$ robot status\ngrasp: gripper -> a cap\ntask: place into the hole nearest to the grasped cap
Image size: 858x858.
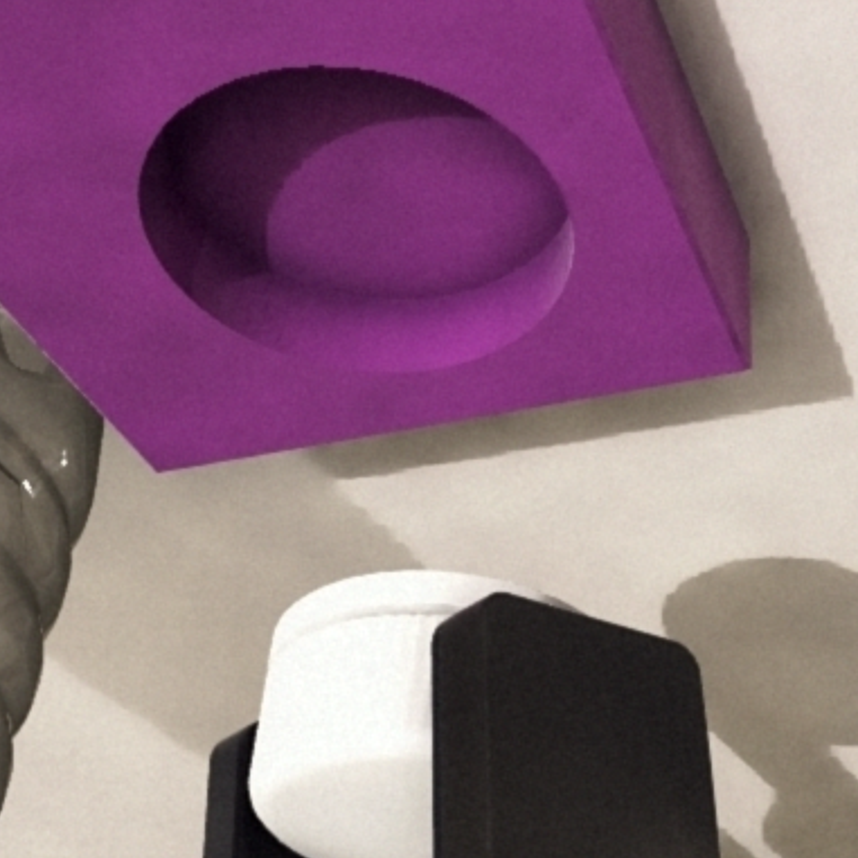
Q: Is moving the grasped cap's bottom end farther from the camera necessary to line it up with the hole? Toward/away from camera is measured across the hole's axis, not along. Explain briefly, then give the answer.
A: Leading end at (449, 663), hole at (355, 235)
Gap along the axis ≈ 25.2 mm
Pushed straight in, it lands at (478, 428)
Its miss has a component of 170.7 px farther from the camera
Scale that way ≈ 7.1 px/mm
Offset = 170.7 / 7.1 = 24.0 mm
Answer: No

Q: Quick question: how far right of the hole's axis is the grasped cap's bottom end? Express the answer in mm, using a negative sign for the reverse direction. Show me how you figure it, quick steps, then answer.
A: Leading end at (449, 663), hole at (355, 235)
Gap along the axis ≈ 25.2 mm
Pushed straight in, it lands at (478, 428)
Its miss has a component of 149.3 px right
Scale that way ≈ 11.2 px/mm
Offset = 149.3 / 11.2 = 13.3 mm
Answer: 13.3

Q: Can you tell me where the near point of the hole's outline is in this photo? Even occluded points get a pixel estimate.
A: (371, 70)

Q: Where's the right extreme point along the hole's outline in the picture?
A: (570, 269)

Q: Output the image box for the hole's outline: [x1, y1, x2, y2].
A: [138, 66, 571, 372]

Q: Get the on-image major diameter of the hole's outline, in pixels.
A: 441 px

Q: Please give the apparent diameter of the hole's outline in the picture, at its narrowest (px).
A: 297 px

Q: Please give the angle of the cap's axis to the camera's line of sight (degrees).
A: 62 degrees

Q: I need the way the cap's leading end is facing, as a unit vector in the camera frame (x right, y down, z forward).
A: [0.08, -0.78, 0.62]
